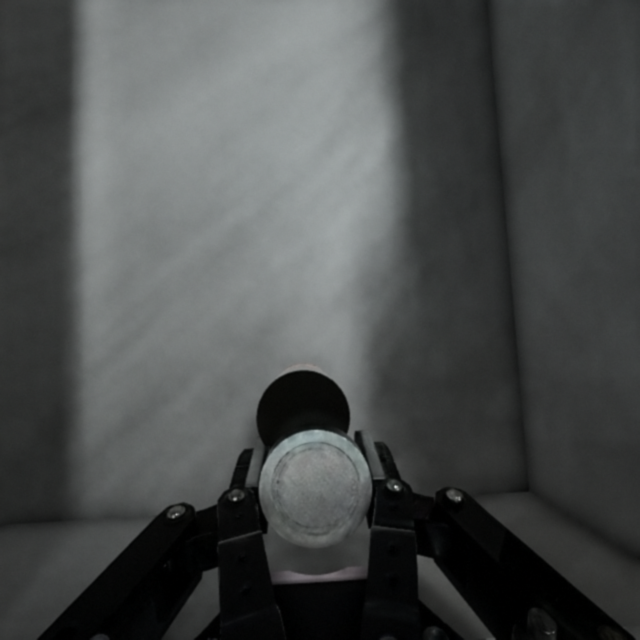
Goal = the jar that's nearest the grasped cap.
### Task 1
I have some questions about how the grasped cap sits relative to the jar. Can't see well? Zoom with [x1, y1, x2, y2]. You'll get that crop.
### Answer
[130, 300, 470, 640]
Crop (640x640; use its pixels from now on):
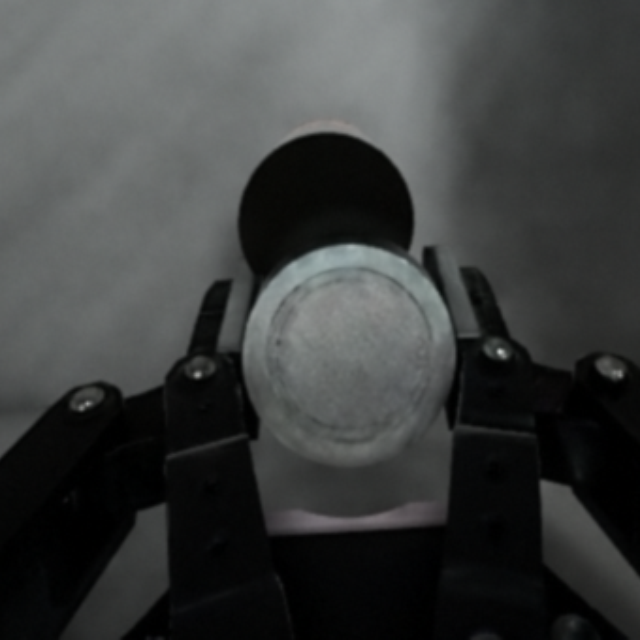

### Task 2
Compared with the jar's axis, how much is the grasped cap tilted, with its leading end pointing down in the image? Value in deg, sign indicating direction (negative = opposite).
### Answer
0.5

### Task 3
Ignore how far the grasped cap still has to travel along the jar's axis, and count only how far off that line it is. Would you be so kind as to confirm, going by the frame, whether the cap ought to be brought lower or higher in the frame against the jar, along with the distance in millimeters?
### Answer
Higher, 20.2 mm

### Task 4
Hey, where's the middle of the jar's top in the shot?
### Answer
(326, 221)

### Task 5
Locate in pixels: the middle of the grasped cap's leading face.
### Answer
(348, 332)

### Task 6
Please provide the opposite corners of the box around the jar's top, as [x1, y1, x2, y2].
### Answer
[237, 131, 415, 313]

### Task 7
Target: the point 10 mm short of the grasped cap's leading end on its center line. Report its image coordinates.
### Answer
(349, 349)

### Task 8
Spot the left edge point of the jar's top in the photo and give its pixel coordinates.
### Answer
(236, 222)

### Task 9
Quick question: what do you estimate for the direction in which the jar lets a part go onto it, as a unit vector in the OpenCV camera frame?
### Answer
[-0.05, 0.08, 1.00]

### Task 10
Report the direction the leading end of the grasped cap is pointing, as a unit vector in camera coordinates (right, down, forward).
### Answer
[-0.03, 0.09, 1.00]

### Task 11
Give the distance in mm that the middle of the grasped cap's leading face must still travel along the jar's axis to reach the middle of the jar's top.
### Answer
Unclear from nearly end-on: roughly 5 to 23 mm. A side view would help.

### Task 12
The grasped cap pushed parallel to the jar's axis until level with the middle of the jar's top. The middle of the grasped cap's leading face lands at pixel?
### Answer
(346, 312)
